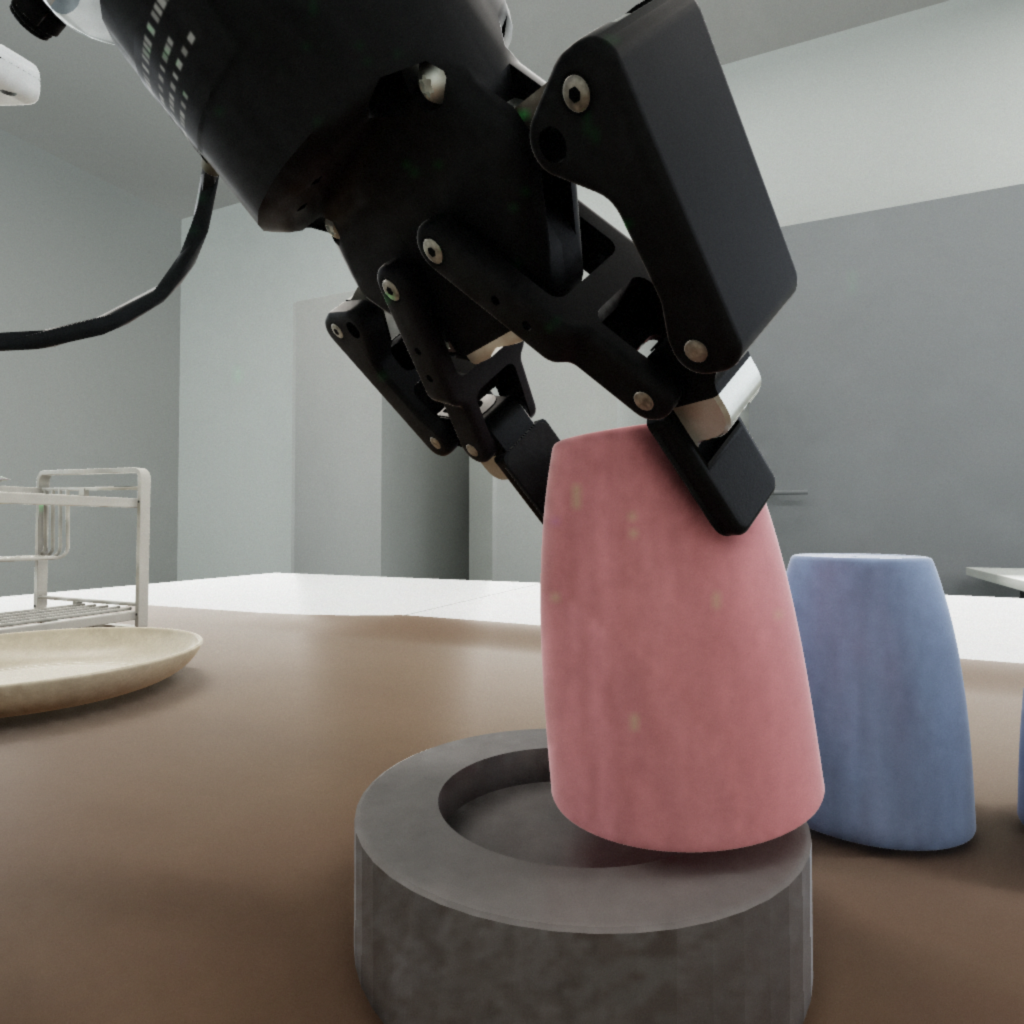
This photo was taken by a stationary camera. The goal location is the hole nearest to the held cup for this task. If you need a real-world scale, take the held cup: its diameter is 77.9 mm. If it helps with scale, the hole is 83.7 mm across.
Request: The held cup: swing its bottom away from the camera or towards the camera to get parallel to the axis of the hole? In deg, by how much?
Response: Towards, 3.7 degrees
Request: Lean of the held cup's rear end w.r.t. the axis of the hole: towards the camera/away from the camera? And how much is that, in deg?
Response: Towards, 3.7 degrees
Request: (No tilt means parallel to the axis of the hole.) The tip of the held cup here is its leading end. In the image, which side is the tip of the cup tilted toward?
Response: Right
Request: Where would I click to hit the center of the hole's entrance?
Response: [575, 794]
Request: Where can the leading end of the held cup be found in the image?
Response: [680, 779]
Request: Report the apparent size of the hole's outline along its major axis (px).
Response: 279 px
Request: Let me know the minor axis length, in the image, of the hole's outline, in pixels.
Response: 119 px
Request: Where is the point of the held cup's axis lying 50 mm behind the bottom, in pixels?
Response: [661, 614]
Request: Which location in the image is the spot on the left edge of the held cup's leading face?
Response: [552, 784]
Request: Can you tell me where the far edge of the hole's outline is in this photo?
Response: [583, 748]
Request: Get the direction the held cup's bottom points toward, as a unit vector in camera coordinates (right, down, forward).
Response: [0.12, 0.99, 0.02]
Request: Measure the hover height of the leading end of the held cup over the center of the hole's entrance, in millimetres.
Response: 6.6 mm
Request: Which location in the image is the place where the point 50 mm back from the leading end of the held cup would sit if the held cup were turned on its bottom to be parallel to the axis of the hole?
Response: [679, 612]
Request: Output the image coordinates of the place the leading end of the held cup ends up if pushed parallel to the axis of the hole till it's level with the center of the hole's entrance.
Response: [681, 802]
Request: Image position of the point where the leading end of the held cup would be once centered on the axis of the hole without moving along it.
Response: [574, 773]
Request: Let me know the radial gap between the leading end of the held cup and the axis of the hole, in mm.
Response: 31.7 mm
